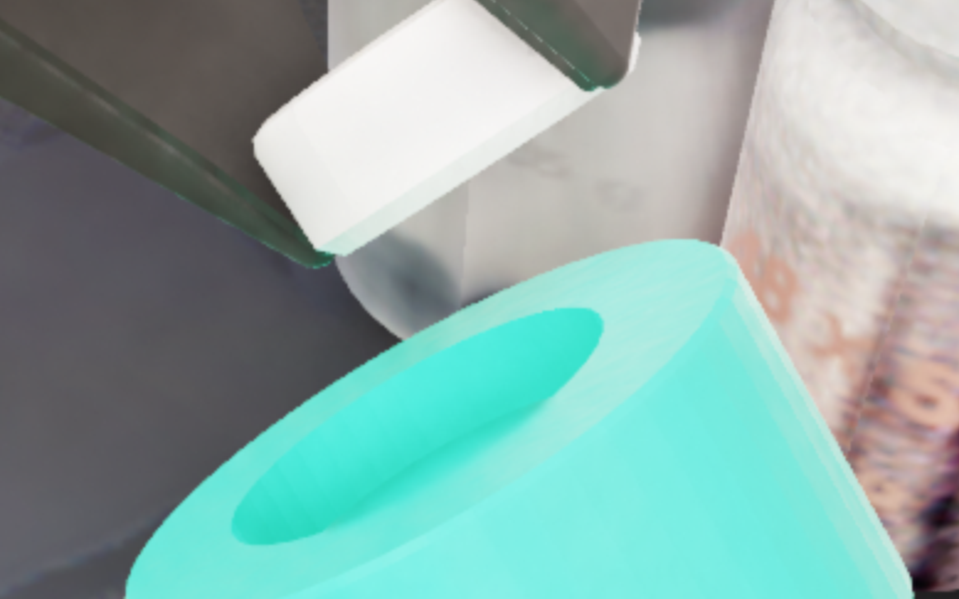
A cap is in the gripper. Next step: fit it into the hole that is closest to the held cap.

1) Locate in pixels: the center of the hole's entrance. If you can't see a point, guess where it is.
[411, 423]
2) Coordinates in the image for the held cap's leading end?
[485, 164]
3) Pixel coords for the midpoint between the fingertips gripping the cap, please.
[463, 132]
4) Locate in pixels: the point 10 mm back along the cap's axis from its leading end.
[412, 48]
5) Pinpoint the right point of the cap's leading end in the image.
[651, 58]
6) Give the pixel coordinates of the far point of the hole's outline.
[393, 376]
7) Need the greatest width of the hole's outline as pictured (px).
426
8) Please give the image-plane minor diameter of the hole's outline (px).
110
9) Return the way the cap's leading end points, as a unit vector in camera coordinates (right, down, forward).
[0.54, 0.84, 0.04]
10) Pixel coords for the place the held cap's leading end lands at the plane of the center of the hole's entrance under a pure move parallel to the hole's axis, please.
[562, 296]
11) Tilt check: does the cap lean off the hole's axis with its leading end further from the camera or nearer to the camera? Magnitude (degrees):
9.4° nearer
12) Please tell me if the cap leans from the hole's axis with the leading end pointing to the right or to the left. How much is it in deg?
1.9° right
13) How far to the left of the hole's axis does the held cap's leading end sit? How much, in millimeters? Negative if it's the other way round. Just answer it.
-13.7
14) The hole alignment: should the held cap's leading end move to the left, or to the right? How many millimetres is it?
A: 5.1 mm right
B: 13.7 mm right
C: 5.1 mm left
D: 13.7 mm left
D
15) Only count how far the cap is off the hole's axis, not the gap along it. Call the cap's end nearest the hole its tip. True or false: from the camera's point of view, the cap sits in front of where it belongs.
False
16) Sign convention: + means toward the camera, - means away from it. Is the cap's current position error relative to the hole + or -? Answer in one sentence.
The error is -.
